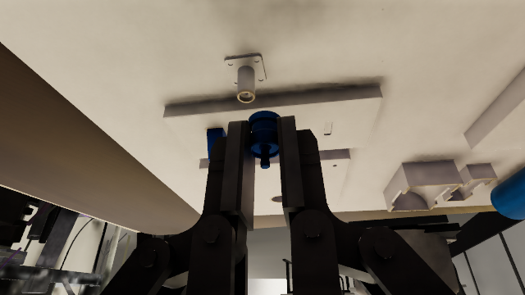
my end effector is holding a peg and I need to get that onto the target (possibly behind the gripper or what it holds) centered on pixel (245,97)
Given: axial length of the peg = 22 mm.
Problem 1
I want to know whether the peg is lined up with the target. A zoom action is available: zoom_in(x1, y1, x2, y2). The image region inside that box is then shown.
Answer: zoom_in(200, 60, 350, 210)
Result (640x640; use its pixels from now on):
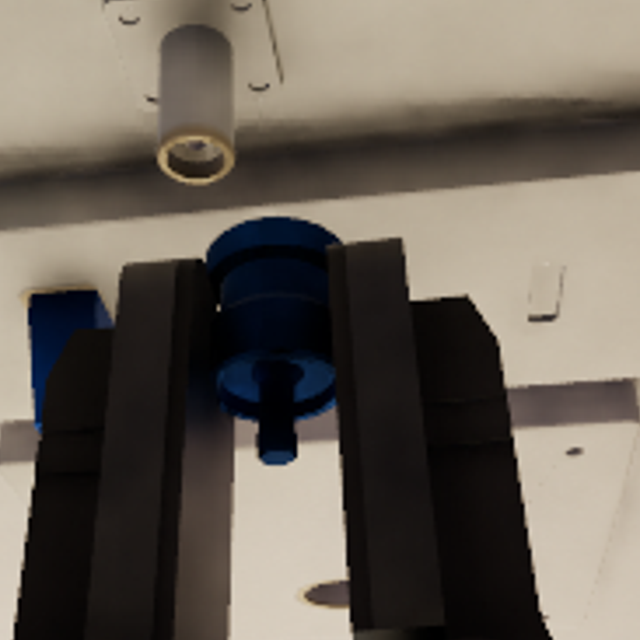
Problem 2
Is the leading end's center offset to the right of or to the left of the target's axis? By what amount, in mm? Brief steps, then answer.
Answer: Leading end at (277, 256), target at (195, 160)
Gap along the axis ≈ 13.5 mm
Pushed straight on, it lands at (276, 149)
Its miss has a component of 80.7 px to the right
Scale that way ≈ 9.62 px/mm
Offset = 80.7 / 9.62 = 8.4 mm
Final answer: 8.4 mm right
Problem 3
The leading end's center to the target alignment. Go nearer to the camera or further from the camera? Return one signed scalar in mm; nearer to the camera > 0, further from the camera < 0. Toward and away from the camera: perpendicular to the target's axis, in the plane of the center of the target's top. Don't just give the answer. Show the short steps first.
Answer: Leading end at (277, 256), target at (195, 160)
Gap along the axis ≈ 13.5 mm
Pushed straight on, it lands at (276, 149)
Its miss has a component of 12.5 px nearer to the camera
Scale that way ≈ 6.26 px/mm
Offset = 12.5 / 6.26 = 2.0 mm
Final answer: -2.0
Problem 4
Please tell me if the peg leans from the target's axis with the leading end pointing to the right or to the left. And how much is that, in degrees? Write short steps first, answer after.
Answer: Leading end at (277, 256)
20 mm back along its center line: (279, 439)
If it were straight, that would be at (279, 440)
The difference has a component of 0.2 px to the left
At about 11.16 px/mm, that's 0.2 / 11.16 = 0.0 mm
Its tail end leans asin(0.0 / 20) = 0° that way
Final answer: 0°
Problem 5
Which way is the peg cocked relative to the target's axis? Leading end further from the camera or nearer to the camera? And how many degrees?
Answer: 1° further
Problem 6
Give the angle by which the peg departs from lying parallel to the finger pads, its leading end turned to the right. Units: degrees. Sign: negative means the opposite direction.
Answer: 1
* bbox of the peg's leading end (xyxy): [204, 213, 349, 296]
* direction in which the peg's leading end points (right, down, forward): [0.00, -0.87, 0.50]
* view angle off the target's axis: 50°
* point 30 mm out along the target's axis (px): (187, 415)
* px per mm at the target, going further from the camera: 6.2
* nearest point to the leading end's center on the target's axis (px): (191, 267)
